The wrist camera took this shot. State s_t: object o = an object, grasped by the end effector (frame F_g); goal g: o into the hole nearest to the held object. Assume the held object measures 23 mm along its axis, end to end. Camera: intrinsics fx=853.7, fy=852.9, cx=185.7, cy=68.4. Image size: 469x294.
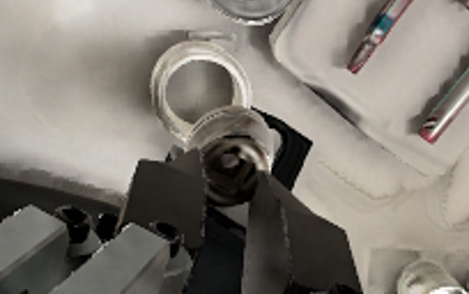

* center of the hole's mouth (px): (202, 98)
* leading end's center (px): (227, 143)
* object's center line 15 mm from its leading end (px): (230, 157)
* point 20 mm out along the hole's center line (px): (210, 110)
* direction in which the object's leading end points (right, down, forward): [0.00, -0.13, 0.99]
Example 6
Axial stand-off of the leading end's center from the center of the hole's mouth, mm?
Can't tell exactly when looking along the axis: about 18 to 42 mm. A side view would help.
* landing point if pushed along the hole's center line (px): (215, 126)
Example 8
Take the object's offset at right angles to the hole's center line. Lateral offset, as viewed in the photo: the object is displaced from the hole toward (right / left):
Right
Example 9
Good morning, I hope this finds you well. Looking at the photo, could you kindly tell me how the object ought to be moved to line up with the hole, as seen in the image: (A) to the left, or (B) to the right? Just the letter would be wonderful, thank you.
A
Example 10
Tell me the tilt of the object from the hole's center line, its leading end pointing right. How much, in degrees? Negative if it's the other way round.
+5
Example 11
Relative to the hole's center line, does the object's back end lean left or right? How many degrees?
5° left
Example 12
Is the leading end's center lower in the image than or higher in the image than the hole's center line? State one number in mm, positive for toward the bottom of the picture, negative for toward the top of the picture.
+7
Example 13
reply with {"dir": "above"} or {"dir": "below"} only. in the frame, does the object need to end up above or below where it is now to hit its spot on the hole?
{"dir": "above"}
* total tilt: 5°
